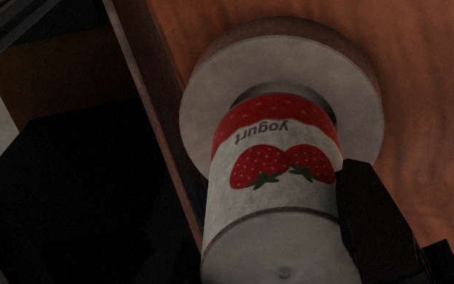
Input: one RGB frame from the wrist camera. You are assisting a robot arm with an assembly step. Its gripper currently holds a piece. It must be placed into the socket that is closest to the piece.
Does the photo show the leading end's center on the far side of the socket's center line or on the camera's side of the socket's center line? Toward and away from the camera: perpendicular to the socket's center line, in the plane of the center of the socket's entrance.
Camera's side
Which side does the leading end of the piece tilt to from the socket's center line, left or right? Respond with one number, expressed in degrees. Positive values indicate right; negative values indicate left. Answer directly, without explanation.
-7
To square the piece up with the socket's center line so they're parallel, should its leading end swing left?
No
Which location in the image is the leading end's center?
[275, 144]
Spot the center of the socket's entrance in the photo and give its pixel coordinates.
[281, 129]
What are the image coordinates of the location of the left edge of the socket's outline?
[225, 122]
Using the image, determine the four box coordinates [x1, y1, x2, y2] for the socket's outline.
[225, 80, 337, 175]
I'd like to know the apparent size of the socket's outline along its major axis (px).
112
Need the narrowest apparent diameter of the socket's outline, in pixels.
94
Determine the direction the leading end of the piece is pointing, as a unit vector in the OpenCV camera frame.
[-0.12, -0.51, 0.85]
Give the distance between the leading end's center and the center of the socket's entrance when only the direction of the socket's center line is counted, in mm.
28.6
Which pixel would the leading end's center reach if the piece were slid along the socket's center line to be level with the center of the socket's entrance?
[281, 103]
